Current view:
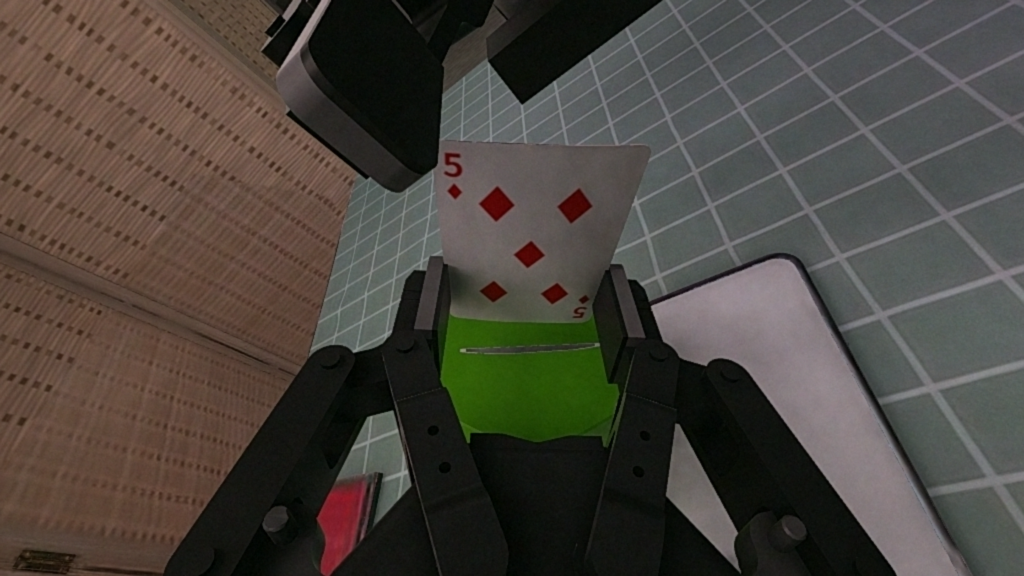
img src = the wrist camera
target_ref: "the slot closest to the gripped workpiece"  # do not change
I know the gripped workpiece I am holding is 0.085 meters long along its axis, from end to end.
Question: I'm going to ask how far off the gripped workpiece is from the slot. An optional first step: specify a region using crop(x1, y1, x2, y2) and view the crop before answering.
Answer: crop(270, 60, 750, 540)
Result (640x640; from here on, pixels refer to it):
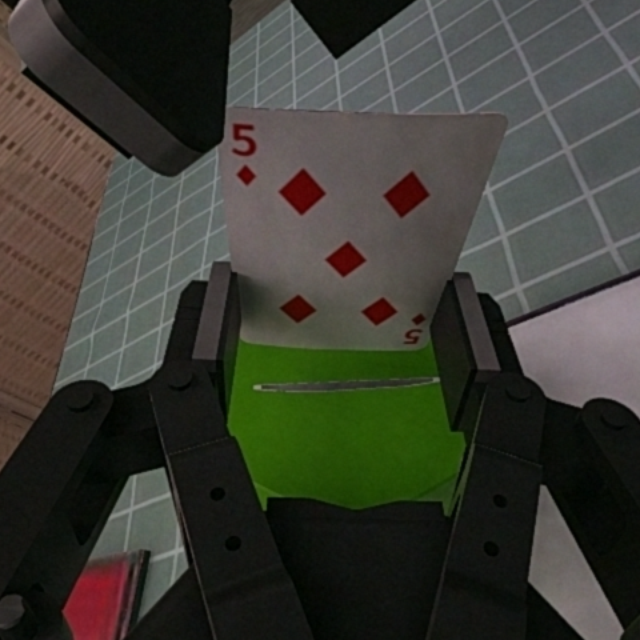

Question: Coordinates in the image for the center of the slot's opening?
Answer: (347, 385)

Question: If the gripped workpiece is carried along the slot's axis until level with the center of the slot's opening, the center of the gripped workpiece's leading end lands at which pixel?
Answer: (335, 400)

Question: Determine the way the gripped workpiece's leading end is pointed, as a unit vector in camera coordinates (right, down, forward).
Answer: [-0.06, 0.56, 0.82]

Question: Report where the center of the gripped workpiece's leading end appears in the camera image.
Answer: (333, 347)

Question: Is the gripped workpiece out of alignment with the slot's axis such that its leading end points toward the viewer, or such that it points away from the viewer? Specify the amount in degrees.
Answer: 15° away

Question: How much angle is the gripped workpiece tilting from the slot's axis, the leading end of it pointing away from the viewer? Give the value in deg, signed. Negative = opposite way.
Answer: 15

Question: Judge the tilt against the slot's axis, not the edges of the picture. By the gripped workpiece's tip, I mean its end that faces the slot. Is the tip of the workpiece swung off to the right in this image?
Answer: No.

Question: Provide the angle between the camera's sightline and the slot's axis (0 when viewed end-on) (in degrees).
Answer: 41

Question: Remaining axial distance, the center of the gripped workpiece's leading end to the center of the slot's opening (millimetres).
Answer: 24.4 mm

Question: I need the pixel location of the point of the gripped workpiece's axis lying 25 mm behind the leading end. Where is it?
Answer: (339, 299)

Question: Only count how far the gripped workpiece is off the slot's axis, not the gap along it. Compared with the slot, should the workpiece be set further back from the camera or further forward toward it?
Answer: Further back

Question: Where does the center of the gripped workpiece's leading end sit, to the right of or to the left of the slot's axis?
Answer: left

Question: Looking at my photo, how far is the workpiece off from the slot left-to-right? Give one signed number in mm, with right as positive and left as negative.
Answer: -4.1 mm
